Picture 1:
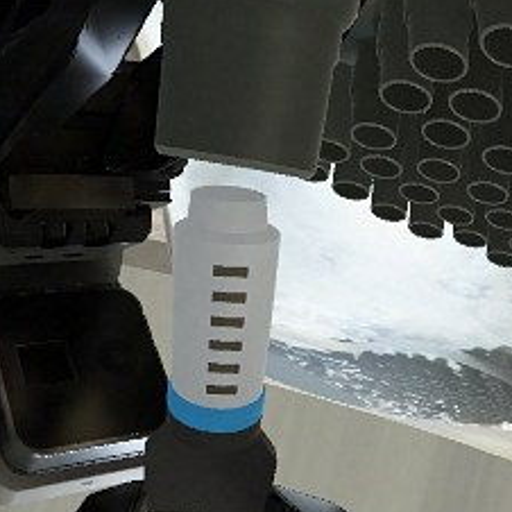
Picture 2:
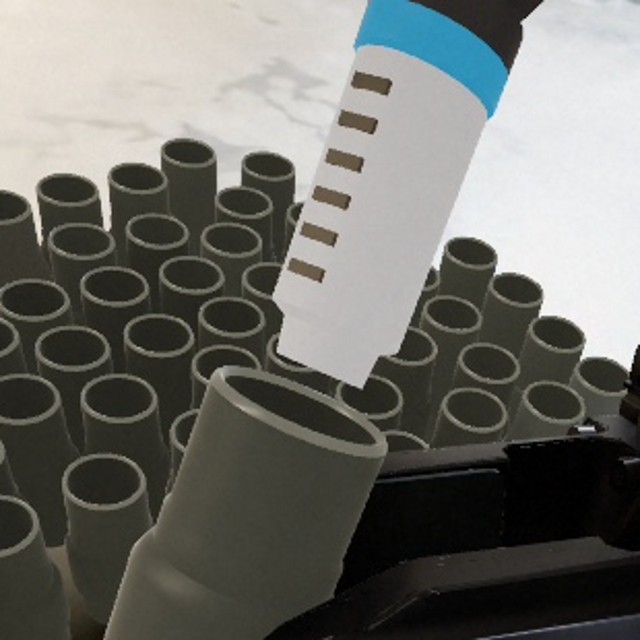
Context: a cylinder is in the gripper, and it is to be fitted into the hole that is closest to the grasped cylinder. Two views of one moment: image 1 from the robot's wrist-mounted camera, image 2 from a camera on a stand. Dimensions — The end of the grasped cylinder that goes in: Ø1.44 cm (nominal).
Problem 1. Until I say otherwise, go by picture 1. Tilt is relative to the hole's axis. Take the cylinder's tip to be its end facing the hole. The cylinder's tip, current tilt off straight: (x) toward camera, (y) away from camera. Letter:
x
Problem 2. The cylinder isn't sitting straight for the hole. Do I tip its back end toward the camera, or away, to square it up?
Toward
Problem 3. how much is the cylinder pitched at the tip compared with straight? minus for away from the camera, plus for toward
+7.6°
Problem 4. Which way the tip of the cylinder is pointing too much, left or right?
It points too much to the left.
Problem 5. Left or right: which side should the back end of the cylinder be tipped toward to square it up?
Left
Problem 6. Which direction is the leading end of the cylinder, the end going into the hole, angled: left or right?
left
